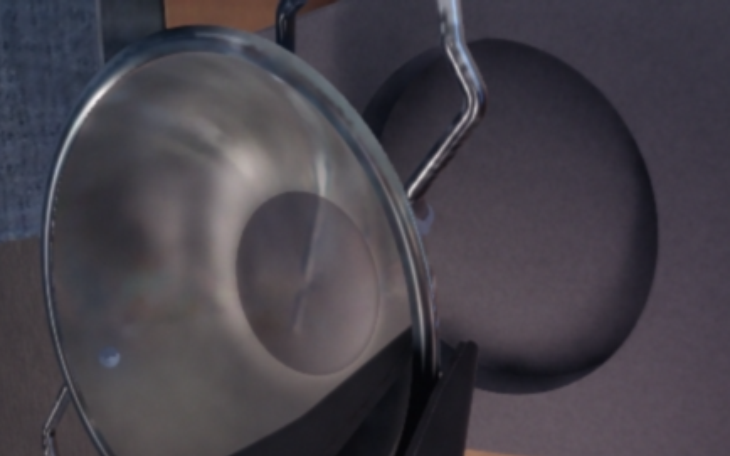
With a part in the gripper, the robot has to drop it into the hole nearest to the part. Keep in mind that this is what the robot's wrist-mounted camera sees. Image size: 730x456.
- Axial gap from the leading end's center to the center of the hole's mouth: 36.5 mm
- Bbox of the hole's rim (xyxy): [343, 37, 657, 394]
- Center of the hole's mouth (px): (479, 224)
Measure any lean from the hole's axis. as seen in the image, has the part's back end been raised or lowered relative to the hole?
it's been raised.
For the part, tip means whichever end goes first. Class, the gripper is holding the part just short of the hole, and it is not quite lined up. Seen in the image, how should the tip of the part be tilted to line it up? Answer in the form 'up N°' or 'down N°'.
up 3°
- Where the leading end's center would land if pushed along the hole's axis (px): (410, 243)
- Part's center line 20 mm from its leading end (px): (235, 301)
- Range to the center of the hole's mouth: 18.4 cm
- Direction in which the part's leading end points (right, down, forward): [0.60, -0.17, 0.78]
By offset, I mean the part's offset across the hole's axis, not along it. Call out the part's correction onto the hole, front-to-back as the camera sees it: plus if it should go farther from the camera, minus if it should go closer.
-20.0 mm
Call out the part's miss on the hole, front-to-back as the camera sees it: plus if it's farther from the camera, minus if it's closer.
+20.0 mm
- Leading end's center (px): (304, 282)
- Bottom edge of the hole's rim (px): (542, 392)
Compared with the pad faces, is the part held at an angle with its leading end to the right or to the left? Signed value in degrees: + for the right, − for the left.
+19
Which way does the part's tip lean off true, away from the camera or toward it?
Away
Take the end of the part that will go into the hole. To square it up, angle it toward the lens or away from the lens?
Toward the lens
